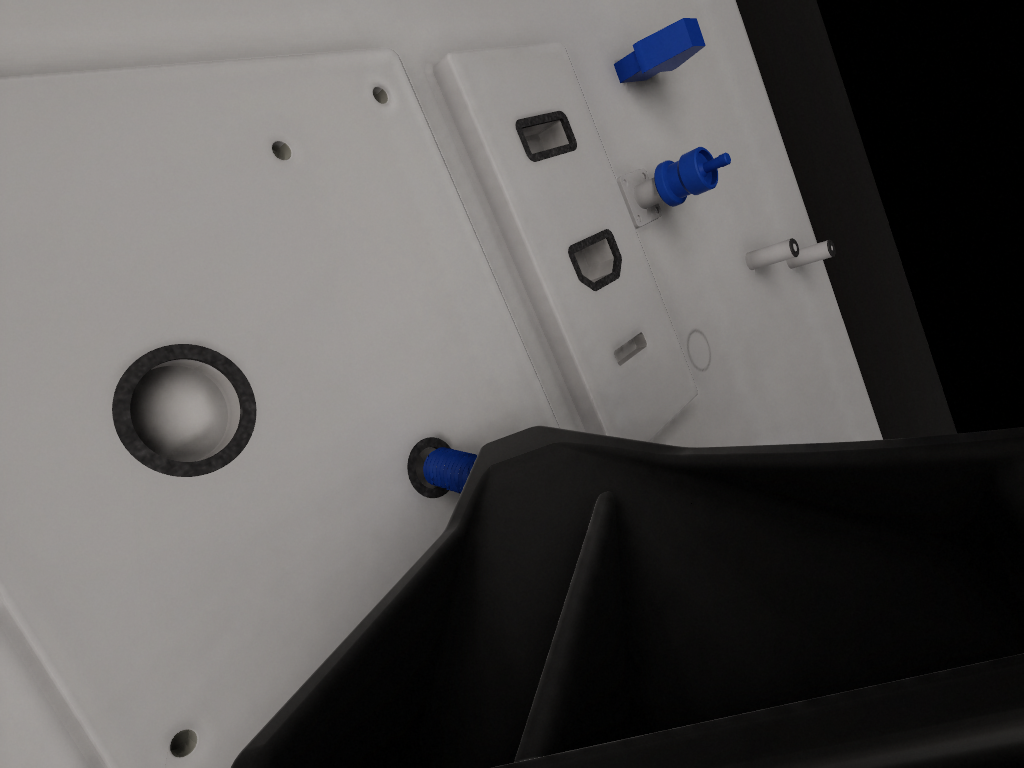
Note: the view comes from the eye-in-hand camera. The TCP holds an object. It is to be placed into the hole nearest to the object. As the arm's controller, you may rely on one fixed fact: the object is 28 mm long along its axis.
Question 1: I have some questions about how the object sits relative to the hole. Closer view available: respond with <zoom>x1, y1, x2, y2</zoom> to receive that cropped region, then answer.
<zoom>390, 420, 490, 520</zoom>
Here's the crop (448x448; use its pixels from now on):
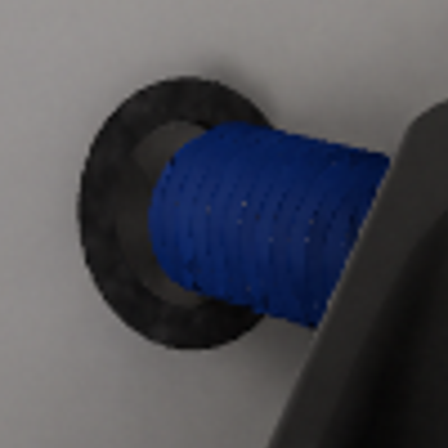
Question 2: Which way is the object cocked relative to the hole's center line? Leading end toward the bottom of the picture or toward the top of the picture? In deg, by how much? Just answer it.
12° up
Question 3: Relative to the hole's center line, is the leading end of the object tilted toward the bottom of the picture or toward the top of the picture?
Up
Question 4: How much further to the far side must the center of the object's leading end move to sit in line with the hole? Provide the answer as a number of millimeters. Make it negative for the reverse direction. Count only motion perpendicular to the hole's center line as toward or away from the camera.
0.1
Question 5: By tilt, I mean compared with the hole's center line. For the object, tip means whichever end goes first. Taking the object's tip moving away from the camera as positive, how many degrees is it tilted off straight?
3°
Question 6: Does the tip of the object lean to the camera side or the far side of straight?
It leans to the far side, by 3°.
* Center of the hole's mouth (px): (193, 212)
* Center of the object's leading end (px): (222, 207)
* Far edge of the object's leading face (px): (295, 200)
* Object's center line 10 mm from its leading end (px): (347, 241)
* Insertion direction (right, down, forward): [-0.67, 0.16, 0.73]
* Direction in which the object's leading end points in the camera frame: [-0.64, -0.05, 0.77]
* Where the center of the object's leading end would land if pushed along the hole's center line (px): (192, 210)
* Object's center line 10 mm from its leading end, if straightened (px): (356, 193)
